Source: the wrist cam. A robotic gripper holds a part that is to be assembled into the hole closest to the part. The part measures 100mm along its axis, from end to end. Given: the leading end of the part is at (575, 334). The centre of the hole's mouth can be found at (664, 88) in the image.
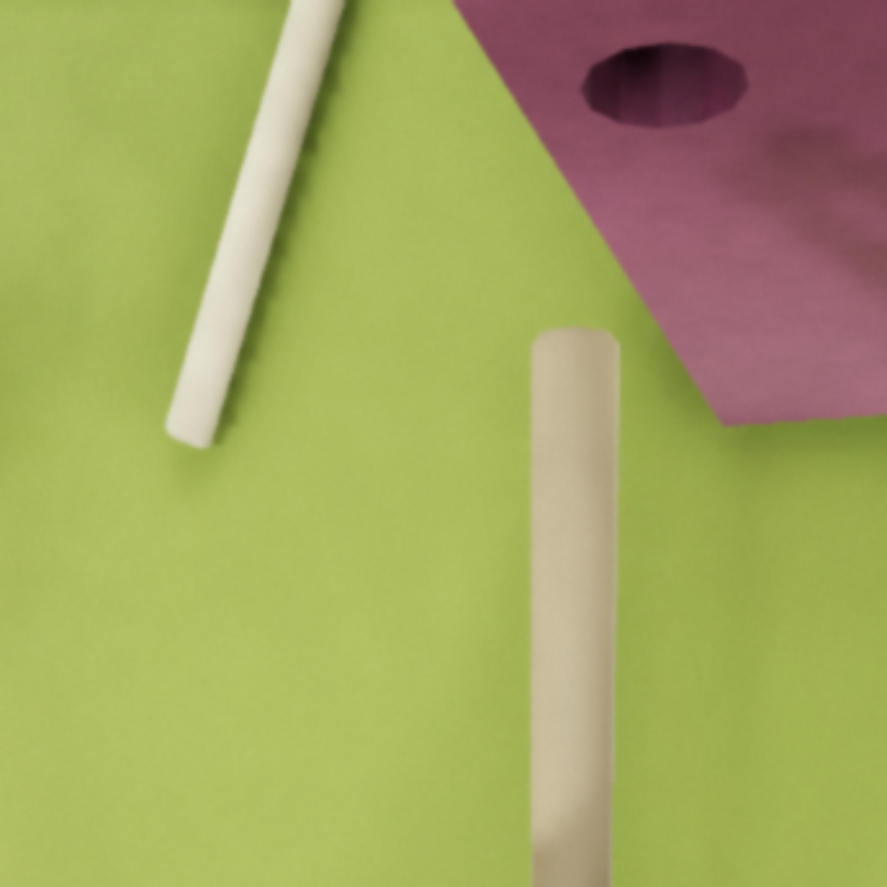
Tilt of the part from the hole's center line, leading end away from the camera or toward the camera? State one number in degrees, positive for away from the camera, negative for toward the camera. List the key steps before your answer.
If it were straight, the part would be seen about 72° from end-on
It's seen about 80° from end-on
Its tail end leans 80 - 72 = 8° away from the camera, so its leading end points toward the camera
So: -8
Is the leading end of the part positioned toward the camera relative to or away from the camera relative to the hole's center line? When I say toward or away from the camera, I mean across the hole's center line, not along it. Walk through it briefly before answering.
Leading end at (575, 334), hole at (664, 88)
Gap along the axis ≈ 11.9 mm
Pushed straight in, it lands at (575, 66)
Its miss has a component of 24.0 px toward the camera
Scale that way ≈ 10.87 px/mm
Offset = 24.0 / 10.87 = 2.2 mm
So: toward
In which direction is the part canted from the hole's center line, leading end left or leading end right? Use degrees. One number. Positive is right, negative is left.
1
